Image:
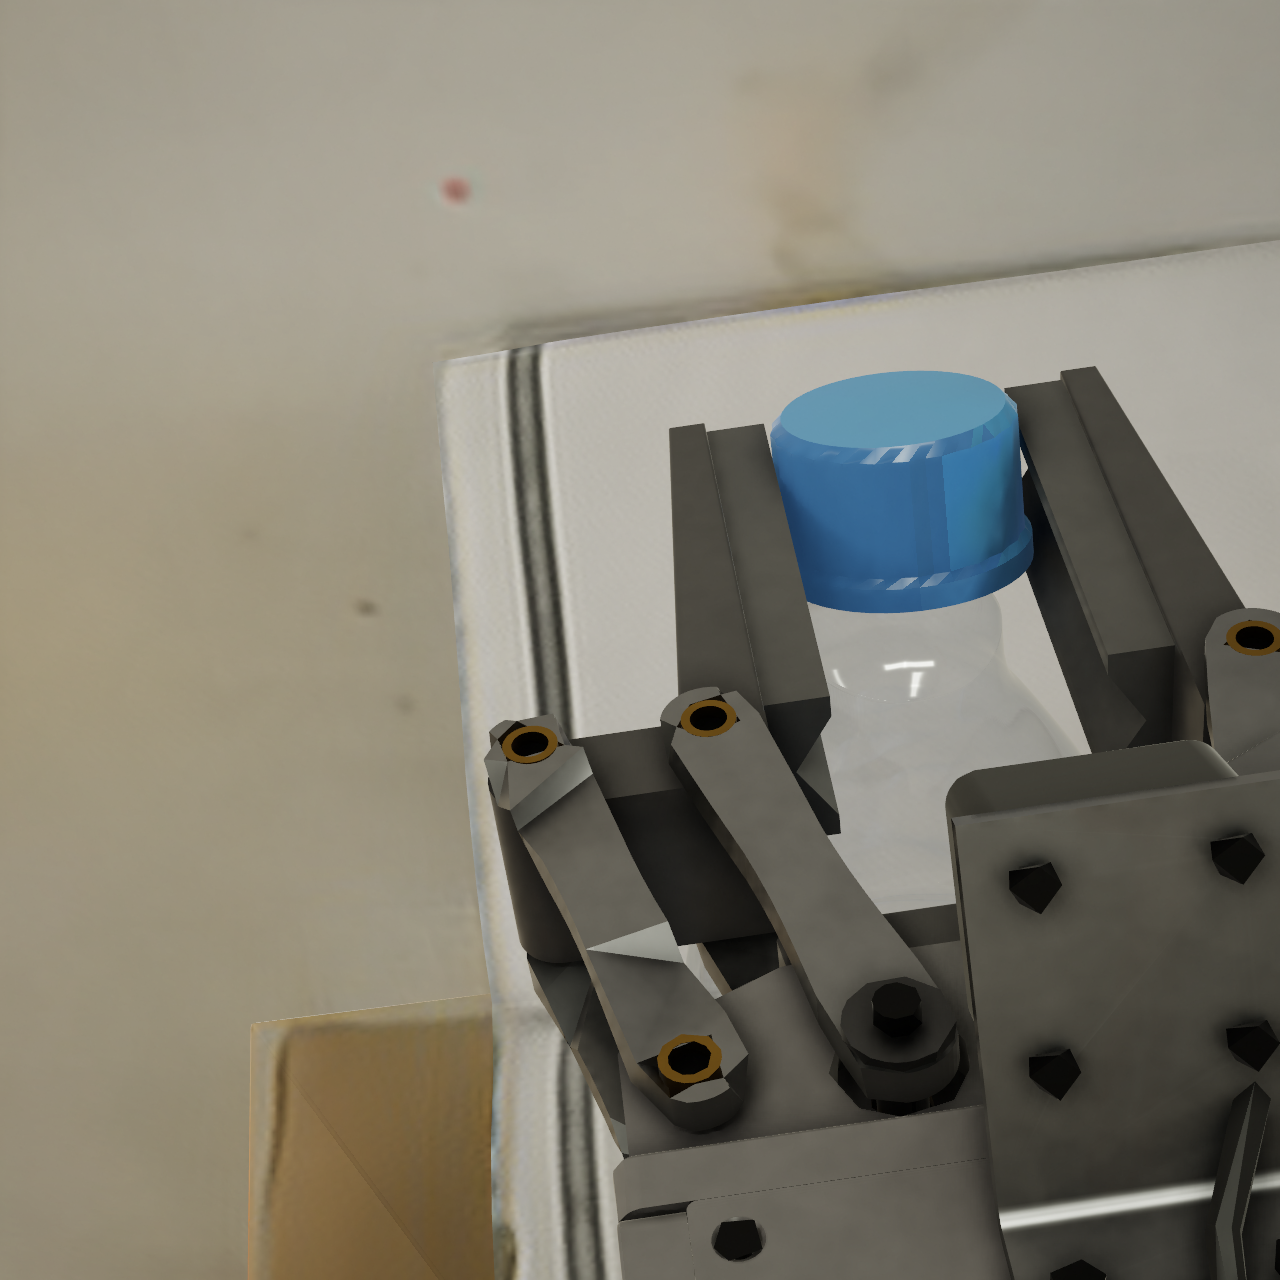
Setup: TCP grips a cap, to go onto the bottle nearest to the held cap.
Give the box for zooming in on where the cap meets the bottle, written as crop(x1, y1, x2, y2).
crop(640, 280, 1150, 790)
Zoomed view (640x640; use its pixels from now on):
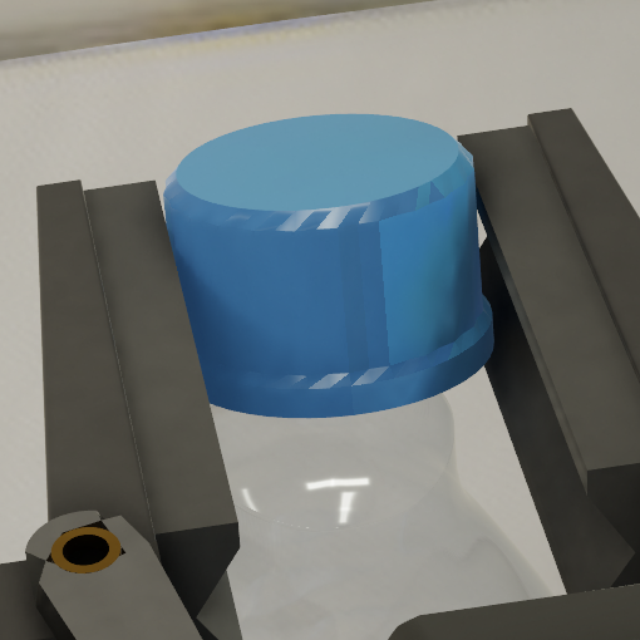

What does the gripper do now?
Swing the cap's top 22° toward the viewer, pivoting on its bottom. Move the cap 1.2 mm to the left and 4.8 mm toward the viewer. Then slide it straight on.

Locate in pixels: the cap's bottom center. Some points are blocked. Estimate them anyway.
[332, 352]

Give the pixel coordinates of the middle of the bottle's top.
[327, 432]

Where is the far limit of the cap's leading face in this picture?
[328, 292]

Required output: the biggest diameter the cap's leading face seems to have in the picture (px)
321 px

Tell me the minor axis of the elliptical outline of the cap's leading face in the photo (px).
125 px

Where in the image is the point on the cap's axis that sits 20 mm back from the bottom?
[317, 168]

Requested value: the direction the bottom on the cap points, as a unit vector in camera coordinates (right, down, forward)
[0.12, 0.90, 0.41]

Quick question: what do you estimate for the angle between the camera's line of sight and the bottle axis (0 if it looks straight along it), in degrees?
44°

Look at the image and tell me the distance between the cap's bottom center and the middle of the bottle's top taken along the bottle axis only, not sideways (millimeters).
6.7 mm

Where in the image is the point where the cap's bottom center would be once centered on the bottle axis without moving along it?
[323, 387]
